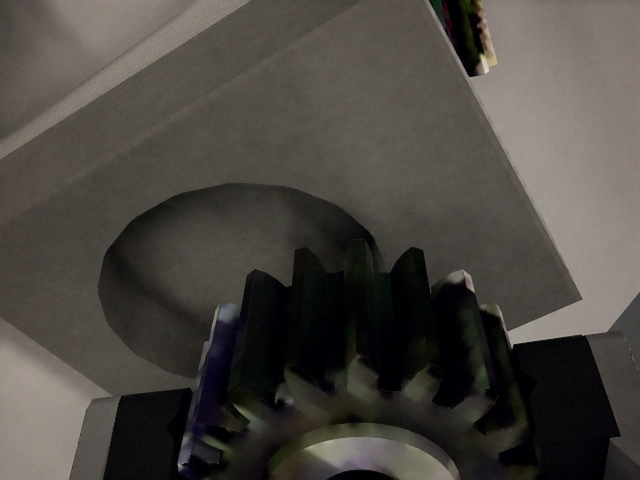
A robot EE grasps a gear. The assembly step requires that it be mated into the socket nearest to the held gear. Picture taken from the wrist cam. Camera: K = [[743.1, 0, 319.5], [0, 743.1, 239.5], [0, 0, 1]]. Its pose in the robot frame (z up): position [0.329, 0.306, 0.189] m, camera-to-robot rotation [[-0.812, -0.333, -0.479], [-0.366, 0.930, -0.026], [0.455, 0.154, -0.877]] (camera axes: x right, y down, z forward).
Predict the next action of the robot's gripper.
Swing the gear's tail end 6 deg right and 8 deg to the far side, pivoting on its leading end. Move the gear 18.1 mm left and 1.1 mm to the far side. Then slide it straight in.

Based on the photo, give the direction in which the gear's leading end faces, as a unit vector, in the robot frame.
[-0.23, -0.55, -0.80]

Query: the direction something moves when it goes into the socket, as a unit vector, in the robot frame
[-0.06, -0.61, -0.79]
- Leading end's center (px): [356, 365]
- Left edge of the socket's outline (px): [101, 310]
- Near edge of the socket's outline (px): [228, 183]
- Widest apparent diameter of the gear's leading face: 305 px
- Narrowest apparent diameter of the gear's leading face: 226 px
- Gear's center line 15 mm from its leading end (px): [358, 435]
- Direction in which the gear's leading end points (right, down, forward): [0.02, -0.56, 0.83]
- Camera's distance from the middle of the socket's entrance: 13.8 cm
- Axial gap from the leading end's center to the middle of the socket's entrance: 19.0 mm
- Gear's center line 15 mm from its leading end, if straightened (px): [369, 444]
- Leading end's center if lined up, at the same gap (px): [247, 379]
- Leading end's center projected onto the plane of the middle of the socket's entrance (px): [343, 283]
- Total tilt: 10 deg
